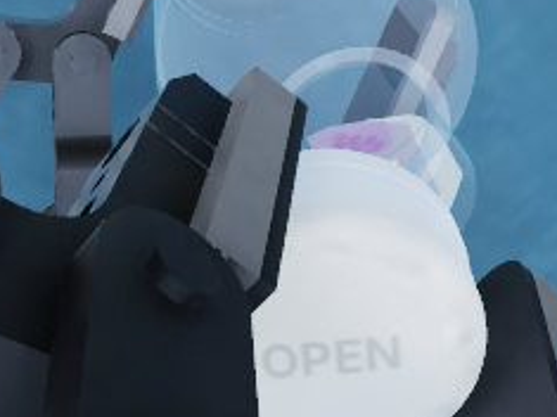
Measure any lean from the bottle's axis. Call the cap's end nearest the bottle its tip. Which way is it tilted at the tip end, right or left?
right
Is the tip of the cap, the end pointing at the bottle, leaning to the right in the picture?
Yes
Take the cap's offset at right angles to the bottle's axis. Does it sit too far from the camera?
No.
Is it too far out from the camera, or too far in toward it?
Too far in toward the camera, 4.8 mm.
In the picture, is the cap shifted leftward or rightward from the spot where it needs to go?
It's shifted leftward.
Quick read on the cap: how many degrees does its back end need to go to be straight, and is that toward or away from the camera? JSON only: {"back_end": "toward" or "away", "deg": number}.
{"back_end": "away", "deg": 9}
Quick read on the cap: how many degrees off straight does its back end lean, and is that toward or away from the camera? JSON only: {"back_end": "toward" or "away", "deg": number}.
{"back_end": "toward", "deg": 9}
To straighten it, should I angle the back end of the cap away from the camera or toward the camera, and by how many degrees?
Away from the camera, 9 degrees
